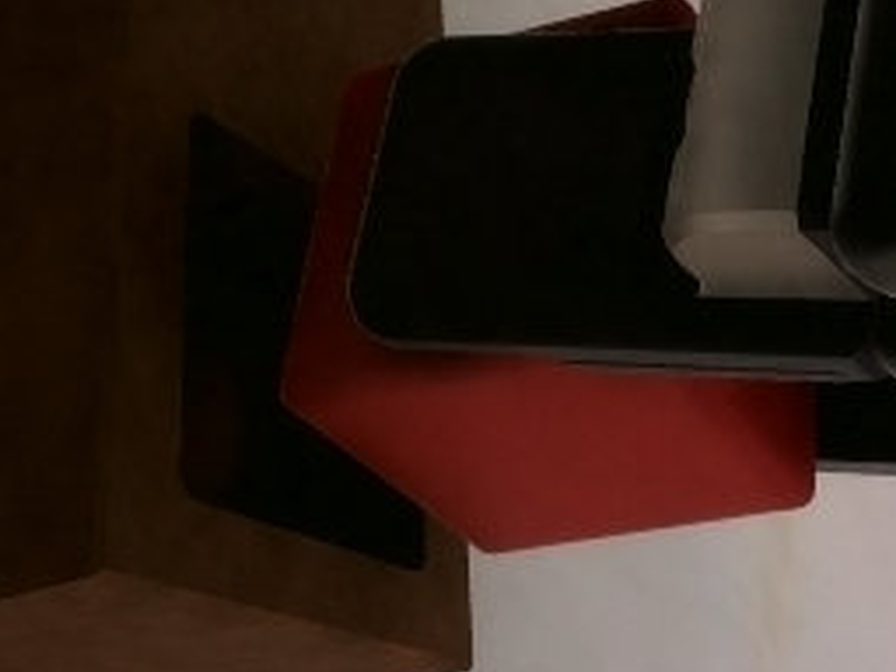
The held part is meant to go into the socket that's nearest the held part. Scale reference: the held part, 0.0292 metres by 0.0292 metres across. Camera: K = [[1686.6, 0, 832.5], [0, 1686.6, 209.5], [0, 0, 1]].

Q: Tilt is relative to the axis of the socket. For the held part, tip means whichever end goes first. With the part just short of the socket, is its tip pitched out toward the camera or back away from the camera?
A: Back away from the camera

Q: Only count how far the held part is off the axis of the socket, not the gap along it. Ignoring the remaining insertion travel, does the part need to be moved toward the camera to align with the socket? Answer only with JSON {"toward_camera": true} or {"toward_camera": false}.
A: {"toward_camera": true}

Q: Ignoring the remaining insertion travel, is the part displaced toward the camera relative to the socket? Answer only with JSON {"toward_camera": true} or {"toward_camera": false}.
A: {"toward_camera": false}

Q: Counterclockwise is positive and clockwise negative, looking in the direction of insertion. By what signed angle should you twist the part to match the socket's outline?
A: +11°

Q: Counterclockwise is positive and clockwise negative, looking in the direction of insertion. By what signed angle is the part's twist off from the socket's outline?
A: -11°

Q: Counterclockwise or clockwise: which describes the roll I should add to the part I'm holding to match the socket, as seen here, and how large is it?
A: Counterclockwise, 11°.

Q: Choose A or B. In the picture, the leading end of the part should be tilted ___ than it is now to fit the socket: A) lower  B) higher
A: A

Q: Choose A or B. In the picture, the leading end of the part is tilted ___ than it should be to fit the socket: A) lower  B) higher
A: B
